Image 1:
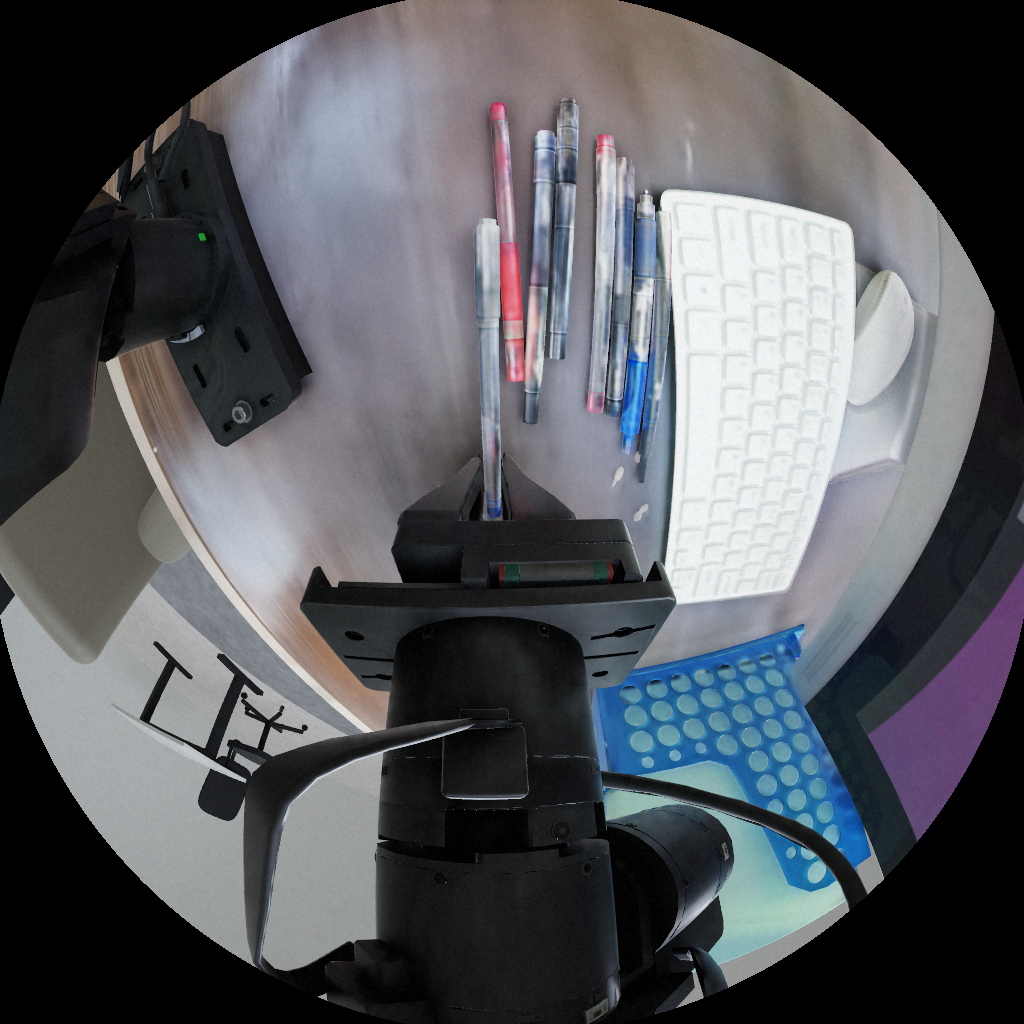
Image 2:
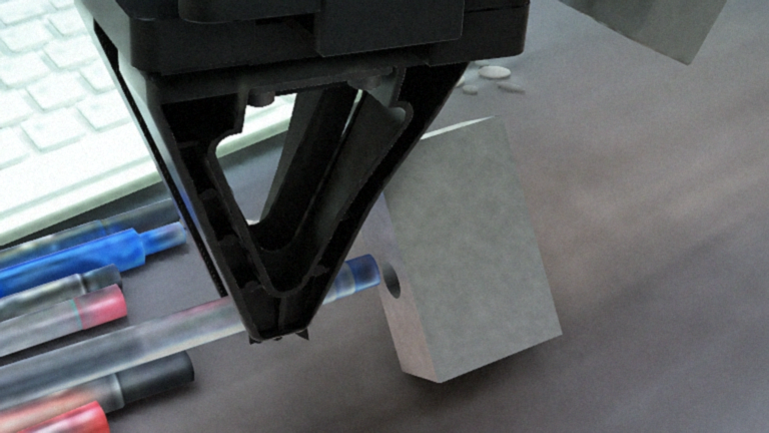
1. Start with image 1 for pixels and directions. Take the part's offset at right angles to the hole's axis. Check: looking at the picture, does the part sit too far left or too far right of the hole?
Too far right
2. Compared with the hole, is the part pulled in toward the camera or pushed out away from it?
Pulled in
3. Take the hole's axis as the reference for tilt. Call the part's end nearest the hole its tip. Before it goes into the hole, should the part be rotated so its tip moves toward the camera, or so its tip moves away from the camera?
It should be rotated so its tip moves toward the camera.
